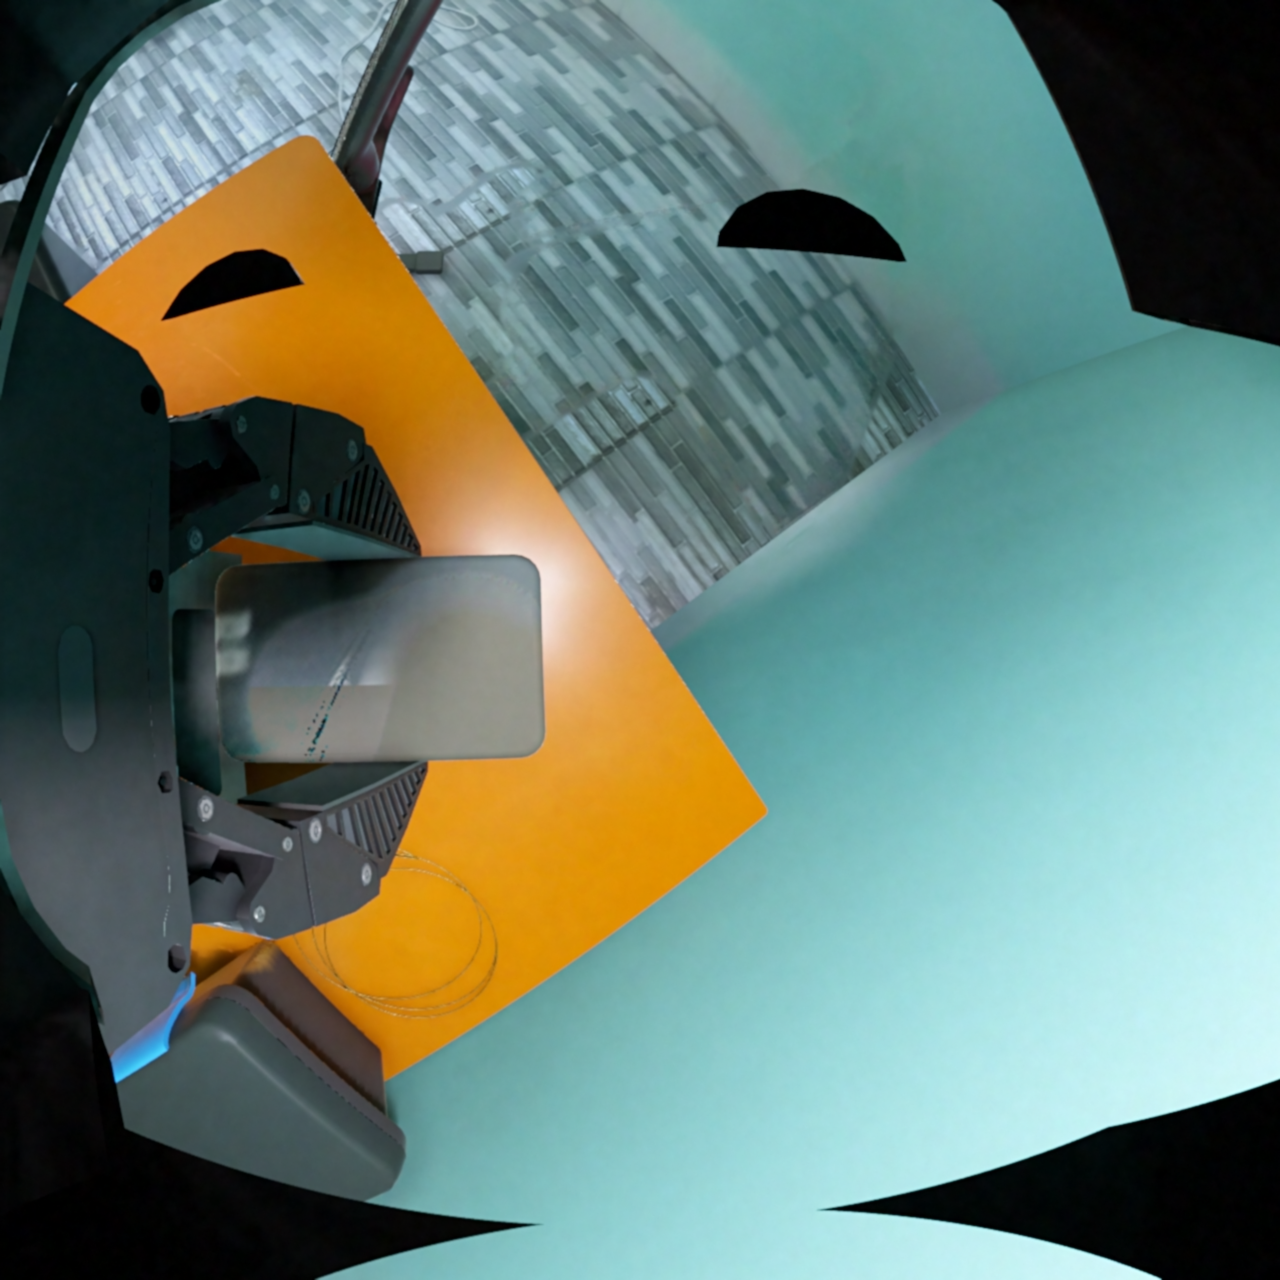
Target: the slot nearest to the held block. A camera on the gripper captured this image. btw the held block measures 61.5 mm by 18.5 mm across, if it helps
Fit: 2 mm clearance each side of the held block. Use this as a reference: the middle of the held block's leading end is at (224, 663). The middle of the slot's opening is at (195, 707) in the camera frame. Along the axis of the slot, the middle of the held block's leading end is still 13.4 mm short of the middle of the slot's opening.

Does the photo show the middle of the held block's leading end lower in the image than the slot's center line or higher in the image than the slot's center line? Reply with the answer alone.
higher

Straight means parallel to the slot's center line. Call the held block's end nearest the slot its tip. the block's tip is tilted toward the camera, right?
yes

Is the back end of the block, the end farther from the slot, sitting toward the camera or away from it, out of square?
Away from it

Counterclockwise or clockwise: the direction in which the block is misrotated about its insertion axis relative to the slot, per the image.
clockwise

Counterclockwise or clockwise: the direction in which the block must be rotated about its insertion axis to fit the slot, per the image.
counterclockwise

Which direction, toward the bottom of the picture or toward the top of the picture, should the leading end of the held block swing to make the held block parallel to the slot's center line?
up

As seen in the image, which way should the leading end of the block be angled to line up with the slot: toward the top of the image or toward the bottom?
top
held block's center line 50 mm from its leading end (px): (367, 660)
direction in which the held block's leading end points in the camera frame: [-0.98, 0.03, -0.19]
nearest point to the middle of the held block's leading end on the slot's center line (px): (224, 711)
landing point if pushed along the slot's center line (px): (196, 661)
